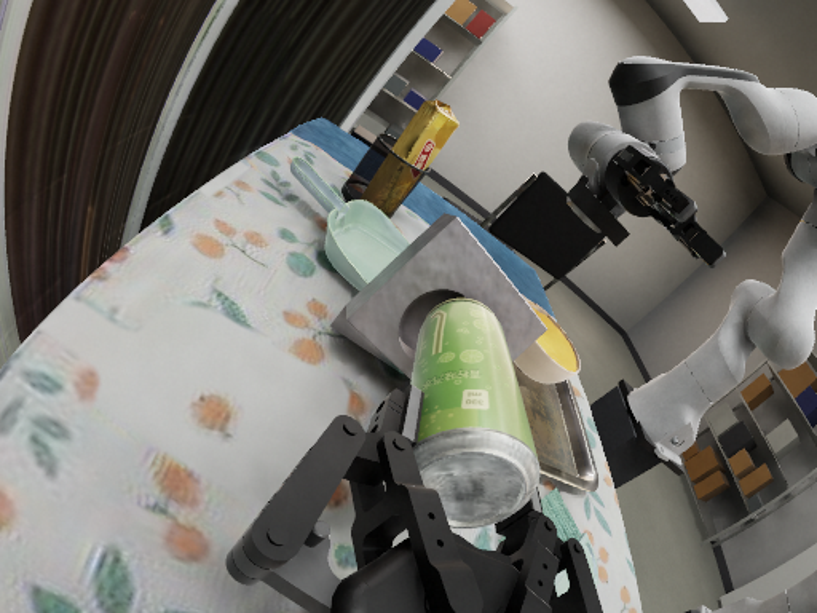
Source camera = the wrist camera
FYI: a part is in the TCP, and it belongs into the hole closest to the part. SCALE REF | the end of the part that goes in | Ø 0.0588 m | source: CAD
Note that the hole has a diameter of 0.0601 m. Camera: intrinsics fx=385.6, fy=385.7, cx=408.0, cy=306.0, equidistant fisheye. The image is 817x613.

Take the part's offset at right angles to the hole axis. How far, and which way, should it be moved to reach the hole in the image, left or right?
12.6 mm left
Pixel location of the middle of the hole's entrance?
(440,329)
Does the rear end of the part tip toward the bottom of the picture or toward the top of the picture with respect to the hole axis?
down
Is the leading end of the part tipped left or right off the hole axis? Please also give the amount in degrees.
right, 14°
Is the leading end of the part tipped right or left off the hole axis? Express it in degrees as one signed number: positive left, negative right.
-14
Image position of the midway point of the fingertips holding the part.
(460,439)
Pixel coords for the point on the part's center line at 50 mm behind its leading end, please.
(463,371)
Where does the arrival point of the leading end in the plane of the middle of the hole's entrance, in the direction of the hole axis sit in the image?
(457,330)
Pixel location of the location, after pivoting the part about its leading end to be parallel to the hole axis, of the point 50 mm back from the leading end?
(483,366)
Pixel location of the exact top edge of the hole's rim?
(441,289)
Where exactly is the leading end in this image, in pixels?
(460,335)
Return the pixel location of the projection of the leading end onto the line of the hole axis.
(443,334)
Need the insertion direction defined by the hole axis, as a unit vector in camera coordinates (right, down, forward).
[-0.15, -0.30, 0.94]
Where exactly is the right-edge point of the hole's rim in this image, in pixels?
(479,327)
